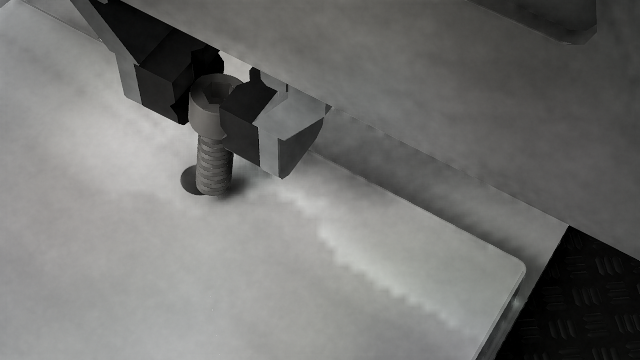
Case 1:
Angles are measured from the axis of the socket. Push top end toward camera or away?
toward
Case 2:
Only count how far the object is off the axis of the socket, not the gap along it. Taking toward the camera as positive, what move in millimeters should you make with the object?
-3 mm
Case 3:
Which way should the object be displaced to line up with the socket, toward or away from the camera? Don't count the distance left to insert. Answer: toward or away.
away
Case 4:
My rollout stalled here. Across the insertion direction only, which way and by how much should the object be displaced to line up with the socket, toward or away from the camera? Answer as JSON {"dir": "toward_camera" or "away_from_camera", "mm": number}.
{"dir": "away_from_camera", "mm": 3}
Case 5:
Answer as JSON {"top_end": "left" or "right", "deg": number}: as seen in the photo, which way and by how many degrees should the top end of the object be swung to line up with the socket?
{"top_end": "left", "deg": 3}
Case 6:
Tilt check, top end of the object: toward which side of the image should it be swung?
Left
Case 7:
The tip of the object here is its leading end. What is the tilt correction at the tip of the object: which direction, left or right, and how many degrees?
Right, 3°
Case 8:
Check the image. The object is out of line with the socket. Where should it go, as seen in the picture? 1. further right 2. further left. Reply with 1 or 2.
2
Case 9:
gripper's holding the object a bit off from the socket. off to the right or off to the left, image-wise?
to the right
